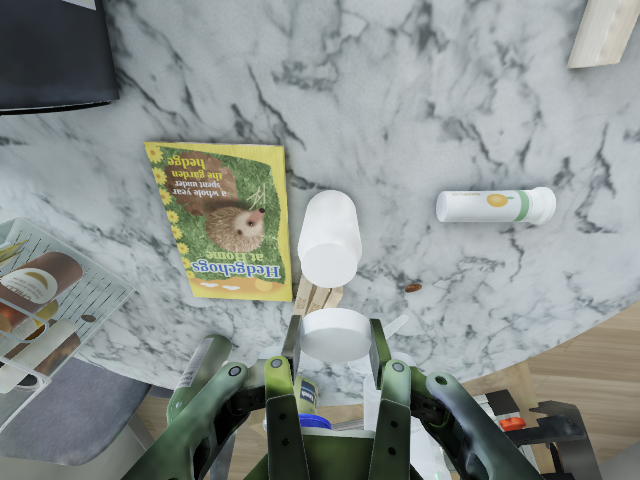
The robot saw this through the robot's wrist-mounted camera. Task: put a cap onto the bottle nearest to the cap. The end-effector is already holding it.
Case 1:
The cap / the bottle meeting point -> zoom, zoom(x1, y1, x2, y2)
zoom(210, 210, 400, 400)
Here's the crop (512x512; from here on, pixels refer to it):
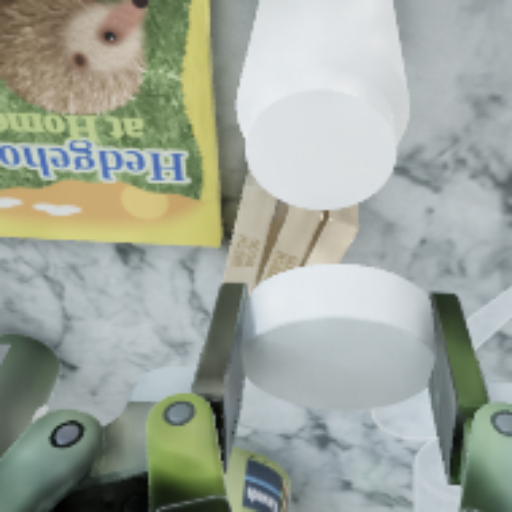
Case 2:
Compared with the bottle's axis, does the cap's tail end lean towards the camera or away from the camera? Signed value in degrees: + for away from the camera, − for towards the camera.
10
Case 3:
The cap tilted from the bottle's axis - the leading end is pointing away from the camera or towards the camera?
Towards
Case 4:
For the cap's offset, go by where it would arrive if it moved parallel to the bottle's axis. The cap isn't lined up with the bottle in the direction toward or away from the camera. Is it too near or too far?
Too far
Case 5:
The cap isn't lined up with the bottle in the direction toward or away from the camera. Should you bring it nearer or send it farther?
Nearer
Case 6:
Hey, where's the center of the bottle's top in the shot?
x=320, y=153
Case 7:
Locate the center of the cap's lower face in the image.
x=338, y=317
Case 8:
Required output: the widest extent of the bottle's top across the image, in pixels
152 px
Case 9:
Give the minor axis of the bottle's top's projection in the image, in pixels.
121 px
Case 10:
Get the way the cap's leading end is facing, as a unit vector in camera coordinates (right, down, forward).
[0.05, -0.66, 0.75]
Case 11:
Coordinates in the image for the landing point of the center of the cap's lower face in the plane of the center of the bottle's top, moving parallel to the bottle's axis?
x=338, y=222
